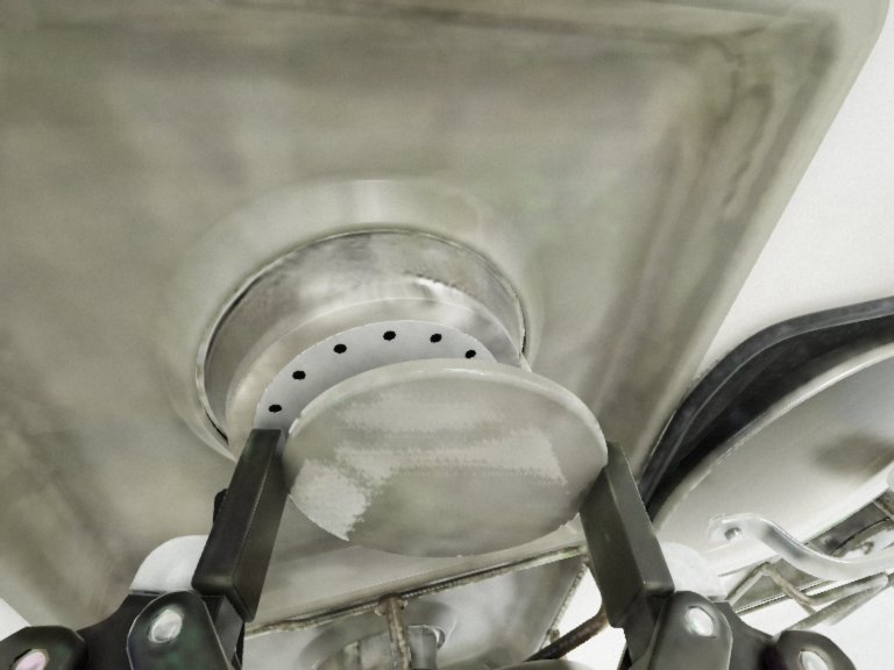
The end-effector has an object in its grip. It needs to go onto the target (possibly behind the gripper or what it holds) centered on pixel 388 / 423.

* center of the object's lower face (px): (445, 470)
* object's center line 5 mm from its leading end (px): (445, 487)
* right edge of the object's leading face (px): (603, 454)
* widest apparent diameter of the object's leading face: 318 px
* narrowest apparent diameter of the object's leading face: 186 px
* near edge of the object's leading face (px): (417, 357)
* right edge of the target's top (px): (505, 385)
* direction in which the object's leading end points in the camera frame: [-0.02, -0.65, 0.76]
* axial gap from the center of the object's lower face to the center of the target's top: 14.7 mm
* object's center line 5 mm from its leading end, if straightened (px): (450, 486)
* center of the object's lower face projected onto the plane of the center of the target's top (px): (430, 428)

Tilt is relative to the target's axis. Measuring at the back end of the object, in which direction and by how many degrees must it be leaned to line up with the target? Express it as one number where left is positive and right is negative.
-15.3°

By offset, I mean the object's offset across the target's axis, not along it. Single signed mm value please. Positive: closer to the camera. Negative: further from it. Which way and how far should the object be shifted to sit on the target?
7.7

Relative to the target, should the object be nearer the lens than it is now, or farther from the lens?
Nearer

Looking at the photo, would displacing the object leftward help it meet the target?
Yes

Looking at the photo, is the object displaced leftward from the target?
No
